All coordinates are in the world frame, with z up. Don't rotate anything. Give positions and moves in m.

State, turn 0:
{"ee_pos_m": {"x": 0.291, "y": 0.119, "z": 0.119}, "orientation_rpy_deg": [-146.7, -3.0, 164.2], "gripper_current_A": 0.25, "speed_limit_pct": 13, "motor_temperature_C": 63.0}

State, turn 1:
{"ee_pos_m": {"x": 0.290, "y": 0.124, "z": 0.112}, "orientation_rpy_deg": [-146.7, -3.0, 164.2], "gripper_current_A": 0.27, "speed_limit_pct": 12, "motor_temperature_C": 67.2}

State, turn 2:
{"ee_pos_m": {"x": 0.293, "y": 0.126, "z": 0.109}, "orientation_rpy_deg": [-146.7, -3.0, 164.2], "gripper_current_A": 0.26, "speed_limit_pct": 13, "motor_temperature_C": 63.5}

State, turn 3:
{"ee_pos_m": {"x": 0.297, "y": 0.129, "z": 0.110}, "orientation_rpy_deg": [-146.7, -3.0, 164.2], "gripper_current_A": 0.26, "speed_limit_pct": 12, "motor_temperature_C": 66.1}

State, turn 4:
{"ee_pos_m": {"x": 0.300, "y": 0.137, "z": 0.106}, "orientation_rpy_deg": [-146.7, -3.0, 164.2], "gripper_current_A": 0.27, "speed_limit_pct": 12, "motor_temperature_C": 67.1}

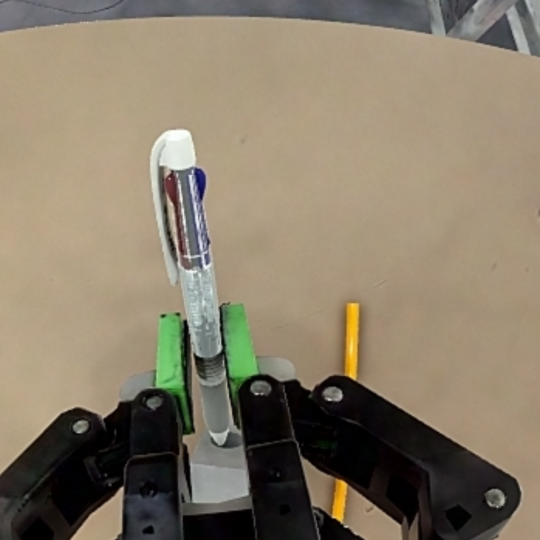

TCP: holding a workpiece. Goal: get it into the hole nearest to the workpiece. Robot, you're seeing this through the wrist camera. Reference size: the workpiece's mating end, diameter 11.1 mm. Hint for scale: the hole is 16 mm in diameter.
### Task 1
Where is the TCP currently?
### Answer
{"x": 0.300, "y": 0.137, "z": 0.106}
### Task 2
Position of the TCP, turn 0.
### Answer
{"x": 0.291, "y": 0.119, "z": 0.119}
